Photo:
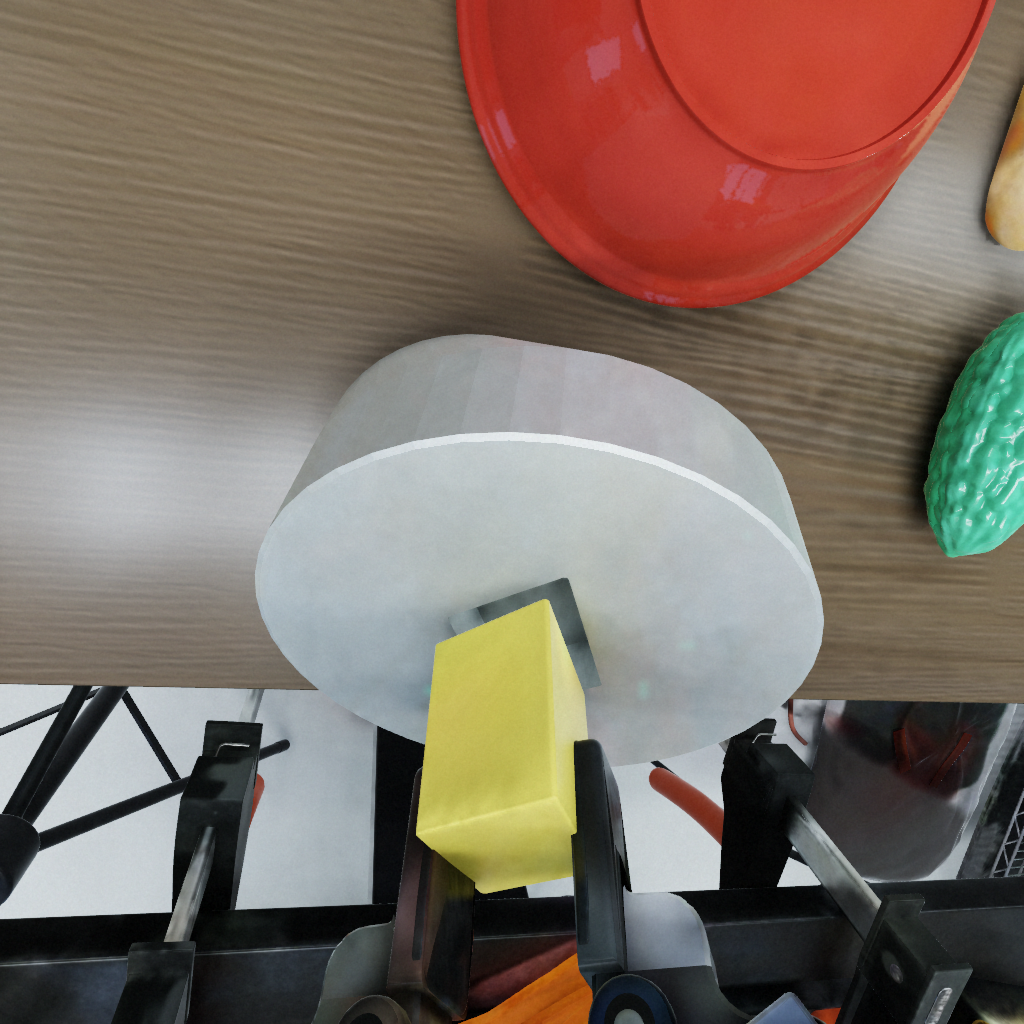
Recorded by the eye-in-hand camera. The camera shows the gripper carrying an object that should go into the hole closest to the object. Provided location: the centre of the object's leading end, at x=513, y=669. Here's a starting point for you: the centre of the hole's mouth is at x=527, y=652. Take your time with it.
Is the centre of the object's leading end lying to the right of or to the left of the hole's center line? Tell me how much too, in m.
Left, 0.003 m
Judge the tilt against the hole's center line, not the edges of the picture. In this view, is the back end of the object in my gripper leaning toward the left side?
No
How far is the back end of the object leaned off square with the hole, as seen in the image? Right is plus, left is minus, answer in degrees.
6.3°
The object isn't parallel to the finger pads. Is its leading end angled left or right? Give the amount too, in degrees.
Right, 1.2 deg
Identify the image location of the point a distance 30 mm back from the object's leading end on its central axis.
x=514, y=809
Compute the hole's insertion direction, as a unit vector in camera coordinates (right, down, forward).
[0.10, -0.70, 0.71]
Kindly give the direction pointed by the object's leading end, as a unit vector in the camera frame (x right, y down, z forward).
[-0.01, -0.71, 0.71]
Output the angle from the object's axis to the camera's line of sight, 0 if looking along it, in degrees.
59.3 deg
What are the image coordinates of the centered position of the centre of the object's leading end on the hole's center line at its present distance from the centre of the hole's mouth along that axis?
x=525, y=670
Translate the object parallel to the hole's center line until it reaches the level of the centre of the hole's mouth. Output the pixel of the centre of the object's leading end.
x=515, y=652
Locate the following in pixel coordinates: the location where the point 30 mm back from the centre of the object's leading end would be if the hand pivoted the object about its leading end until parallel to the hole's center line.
x=497, y=808
